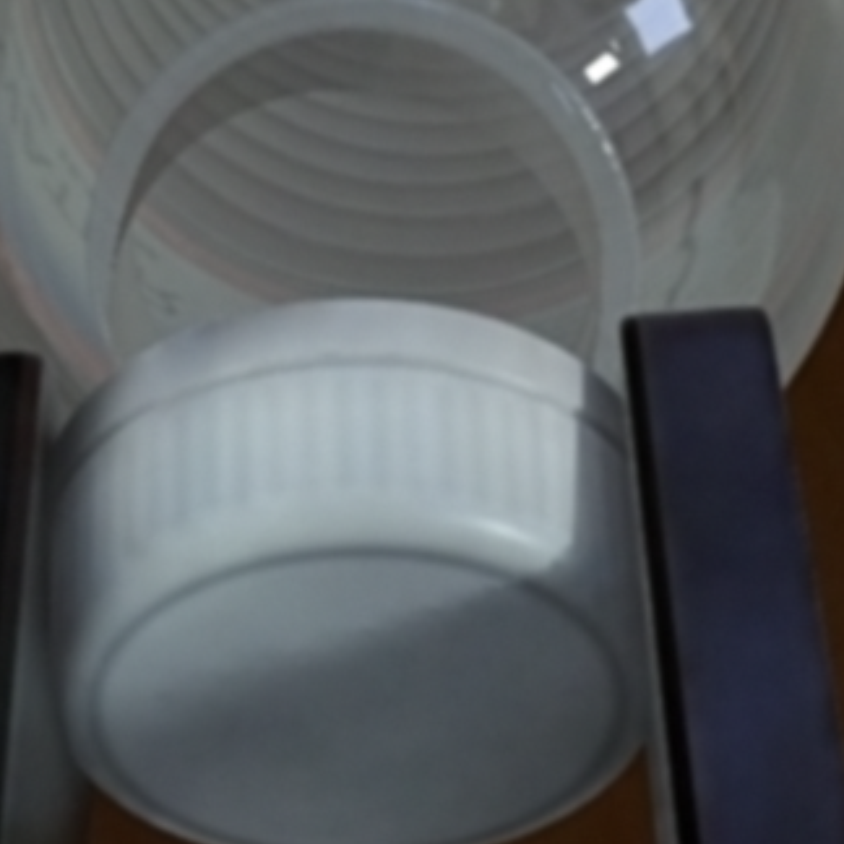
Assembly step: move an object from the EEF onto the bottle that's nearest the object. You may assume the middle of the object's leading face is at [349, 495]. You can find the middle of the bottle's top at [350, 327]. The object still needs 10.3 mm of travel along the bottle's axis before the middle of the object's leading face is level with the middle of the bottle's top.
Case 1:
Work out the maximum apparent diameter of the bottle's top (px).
496 px
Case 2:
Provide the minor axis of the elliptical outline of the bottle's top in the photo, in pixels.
469 px
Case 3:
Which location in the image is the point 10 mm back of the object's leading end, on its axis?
[355, 678]
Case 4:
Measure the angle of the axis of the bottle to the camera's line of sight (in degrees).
18.9°
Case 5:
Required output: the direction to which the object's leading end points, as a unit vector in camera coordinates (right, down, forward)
[-0.01, -0.65, 0.76]
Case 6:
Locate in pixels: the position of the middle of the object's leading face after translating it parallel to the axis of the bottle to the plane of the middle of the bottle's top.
[359, 418]
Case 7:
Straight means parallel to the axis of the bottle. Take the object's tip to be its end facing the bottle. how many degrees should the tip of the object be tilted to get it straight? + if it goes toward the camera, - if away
-30.5°
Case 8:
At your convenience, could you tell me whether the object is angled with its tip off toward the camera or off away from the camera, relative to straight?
Toward
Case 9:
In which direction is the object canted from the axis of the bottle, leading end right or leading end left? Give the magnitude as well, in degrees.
left, 8.0°
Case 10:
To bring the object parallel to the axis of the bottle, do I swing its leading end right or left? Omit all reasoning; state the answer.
right
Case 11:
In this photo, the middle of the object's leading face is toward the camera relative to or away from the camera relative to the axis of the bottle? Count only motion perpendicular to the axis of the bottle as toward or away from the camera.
away
